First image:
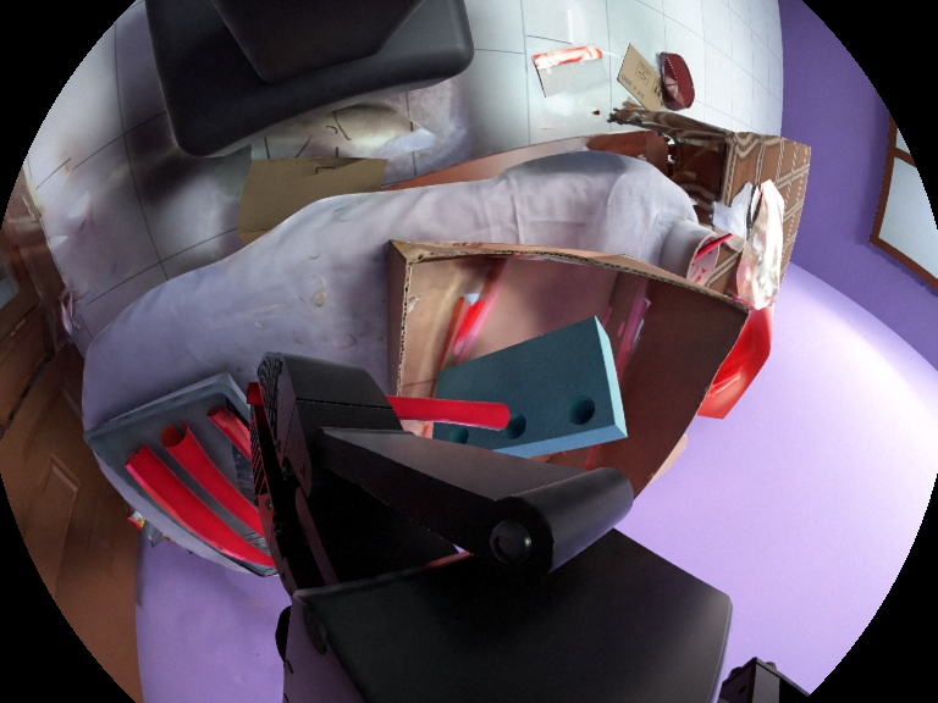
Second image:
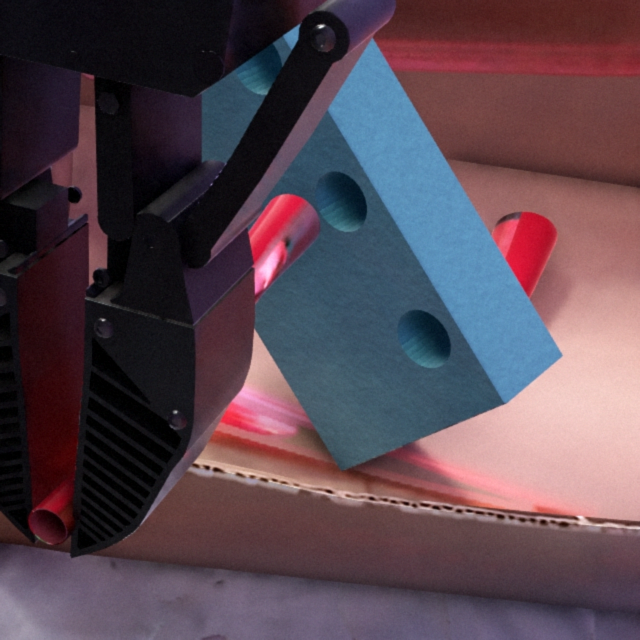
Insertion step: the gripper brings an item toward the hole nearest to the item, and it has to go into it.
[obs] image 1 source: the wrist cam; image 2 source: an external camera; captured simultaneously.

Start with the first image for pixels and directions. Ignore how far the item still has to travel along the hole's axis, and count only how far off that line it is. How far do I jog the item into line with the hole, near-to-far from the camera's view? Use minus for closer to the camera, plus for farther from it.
+2 mm
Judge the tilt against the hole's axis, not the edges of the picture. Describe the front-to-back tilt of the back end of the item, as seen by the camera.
Leaning away from the camera
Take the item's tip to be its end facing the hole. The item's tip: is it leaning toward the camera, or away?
toward
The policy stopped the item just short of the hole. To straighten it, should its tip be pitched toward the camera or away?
Its tip should be pitched away from the camera.
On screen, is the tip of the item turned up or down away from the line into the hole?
up
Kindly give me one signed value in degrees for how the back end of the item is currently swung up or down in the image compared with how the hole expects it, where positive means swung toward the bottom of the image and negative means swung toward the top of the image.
+18°
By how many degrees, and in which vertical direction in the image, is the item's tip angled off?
18° up
